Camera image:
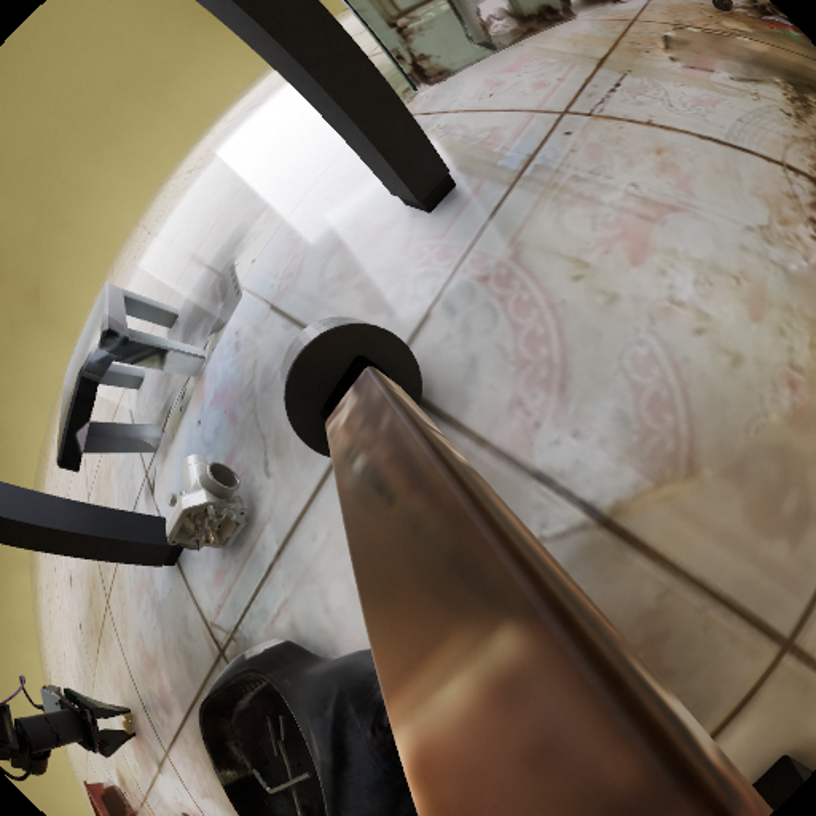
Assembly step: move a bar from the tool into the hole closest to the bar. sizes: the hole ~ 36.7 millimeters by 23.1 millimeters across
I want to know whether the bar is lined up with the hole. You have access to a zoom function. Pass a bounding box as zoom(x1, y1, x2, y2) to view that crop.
zoom(320, 280, 620, 580)
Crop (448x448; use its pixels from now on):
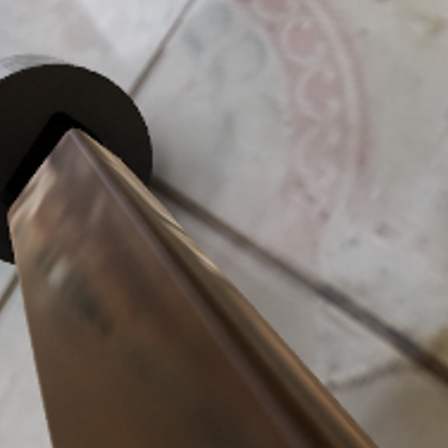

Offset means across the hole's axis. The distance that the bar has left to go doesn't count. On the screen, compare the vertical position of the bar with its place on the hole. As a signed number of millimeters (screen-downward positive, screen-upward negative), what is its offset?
+2.2 mm

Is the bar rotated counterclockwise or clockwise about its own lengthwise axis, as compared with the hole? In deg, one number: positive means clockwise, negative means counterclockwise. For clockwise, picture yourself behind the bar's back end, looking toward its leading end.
2

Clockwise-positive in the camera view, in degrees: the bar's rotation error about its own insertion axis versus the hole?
2°

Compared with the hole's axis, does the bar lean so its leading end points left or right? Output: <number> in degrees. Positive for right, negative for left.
6

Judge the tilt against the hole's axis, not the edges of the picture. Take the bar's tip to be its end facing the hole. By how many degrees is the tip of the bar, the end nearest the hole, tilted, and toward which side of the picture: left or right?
6° to the right

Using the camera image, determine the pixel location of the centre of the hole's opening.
(54, 171)

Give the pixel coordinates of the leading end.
(65, 190)

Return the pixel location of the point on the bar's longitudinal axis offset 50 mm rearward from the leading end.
(97, 258)

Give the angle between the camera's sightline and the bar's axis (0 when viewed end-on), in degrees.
20 deg

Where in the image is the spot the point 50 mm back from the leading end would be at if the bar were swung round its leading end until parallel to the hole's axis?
(120, 255)

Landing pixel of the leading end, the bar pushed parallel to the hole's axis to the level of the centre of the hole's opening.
(55, 178)
